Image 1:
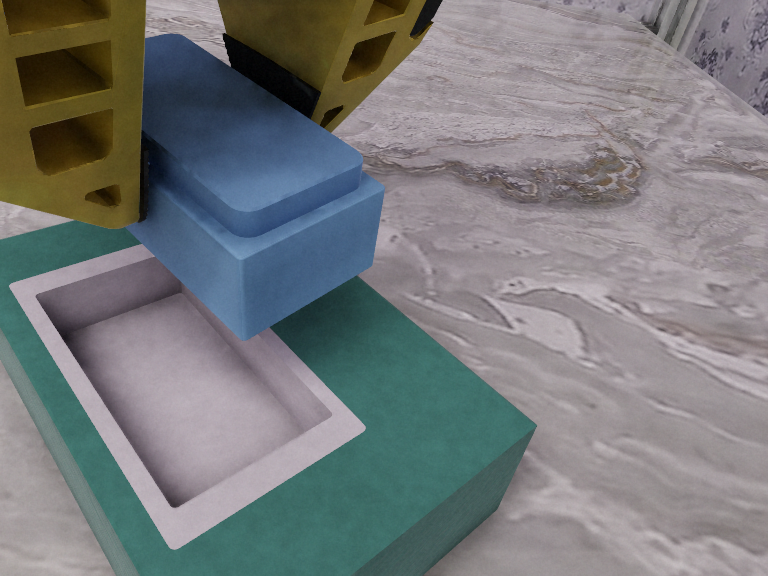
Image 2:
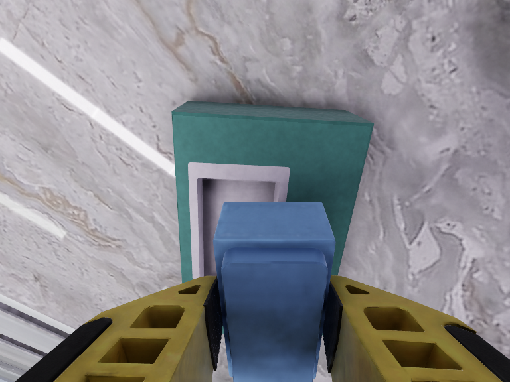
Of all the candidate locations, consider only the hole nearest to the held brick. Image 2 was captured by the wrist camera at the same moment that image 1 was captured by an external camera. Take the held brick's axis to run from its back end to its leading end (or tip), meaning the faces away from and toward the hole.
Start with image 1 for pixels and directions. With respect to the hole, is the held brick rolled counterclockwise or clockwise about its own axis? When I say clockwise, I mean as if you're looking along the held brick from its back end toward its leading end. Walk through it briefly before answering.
Across its leading end, its midline runs from (141, 244) to (273, 188)
Matched to the hole, that would run from (138, 240) to (277, 191)
So it's rolled about 5° counterclockwise
Answer: counterclockwise
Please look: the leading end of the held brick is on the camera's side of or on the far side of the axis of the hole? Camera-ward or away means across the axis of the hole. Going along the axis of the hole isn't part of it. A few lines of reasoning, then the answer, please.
Image 1: leading end at (212, 214), hole at (175, 351)
Image 2: leading end at (271, 275), hole at (236, 245)
Let g be the gap along the axis, d the offset away from image 1's camera, and s the offset to the right in image 1
s ≈ 9.5 mm
In image 1 it looks 27.2 mm out along the axis: 0.71 g + 0.71 d - 0.03 s = 27.2
In image 2 it looks 10.3 mm out along the axis: 0.59 g - 0.73 d + 0.34 s = 10.3
Solving: g = 26.8 mm, d = 11.9 mm
Answer: far side
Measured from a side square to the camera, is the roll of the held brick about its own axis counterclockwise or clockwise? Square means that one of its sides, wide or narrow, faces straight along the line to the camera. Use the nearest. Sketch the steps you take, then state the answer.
Across its leading end, its midline runs from (141, 244) to (273, 188)
Square to the camera, that would run from (130, 217) to (289, 210)
So it's rolled about 32° counterclockwise
Answer: counterclockwise
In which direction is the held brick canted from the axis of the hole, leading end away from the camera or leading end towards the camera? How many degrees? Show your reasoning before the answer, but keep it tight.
If it were straight, the held brick would be seen about 57° from end-on
It's seen about 52° from end-on
Its back end leans 57 - 52 = 5° towards the camera, so its leading end points away from the camera
Answer: away, 5°
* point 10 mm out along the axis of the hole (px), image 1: (171, 317)
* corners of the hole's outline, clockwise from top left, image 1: (33, 294), (177, 249), (334, 415), (172, 510)
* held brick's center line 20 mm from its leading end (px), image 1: (205, 127)
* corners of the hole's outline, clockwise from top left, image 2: (196, 178), (280, 181), (267, 299), (200, 298)
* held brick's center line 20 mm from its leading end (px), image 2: (272, 324)
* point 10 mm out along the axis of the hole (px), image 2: (235, 259)
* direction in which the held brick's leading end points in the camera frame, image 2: [0.04, -0.48, 0.88]
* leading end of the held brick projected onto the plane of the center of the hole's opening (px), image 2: (266, 234)
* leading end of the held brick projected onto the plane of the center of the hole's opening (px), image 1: (217, 311)
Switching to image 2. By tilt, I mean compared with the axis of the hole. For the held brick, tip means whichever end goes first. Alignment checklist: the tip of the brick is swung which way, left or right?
right
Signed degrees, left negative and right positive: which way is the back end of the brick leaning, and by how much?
-4°
